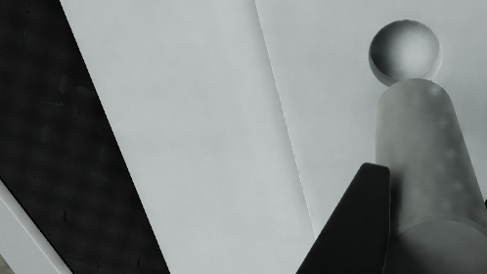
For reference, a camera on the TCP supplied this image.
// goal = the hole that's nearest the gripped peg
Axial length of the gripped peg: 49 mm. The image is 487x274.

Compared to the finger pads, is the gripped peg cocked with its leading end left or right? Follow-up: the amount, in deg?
0°

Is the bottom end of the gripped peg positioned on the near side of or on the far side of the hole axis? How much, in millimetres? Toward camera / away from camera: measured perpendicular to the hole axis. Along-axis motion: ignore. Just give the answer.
far side, 4.7 mm

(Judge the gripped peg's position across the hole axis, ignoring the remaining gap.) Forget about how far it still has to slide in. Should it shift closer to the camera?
Yes

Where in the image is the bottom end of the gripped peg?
[414, 114]

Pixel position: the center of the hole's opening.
[405, 56]

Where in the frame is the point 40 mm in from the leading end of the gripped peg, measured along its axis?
[432, 227]

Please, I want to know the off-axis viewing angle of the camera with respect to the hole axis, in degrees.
18°

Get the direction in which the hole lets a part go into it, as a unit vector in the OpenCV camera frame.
[0.02, -0.46, 0.89]

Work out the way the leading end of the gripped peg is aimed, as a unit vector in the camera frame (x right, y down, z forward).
[0.00, -0.45, 0.89]

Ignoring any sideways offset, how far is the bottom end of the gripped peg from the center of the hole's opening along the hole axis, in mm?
23.4 mm

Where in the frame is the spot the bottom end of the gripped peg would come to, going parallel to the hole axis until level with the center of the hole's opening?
[409, 74]

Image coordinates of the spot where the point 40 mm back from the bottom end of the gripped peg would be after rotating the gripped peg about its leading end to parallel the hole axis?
[427, 228]
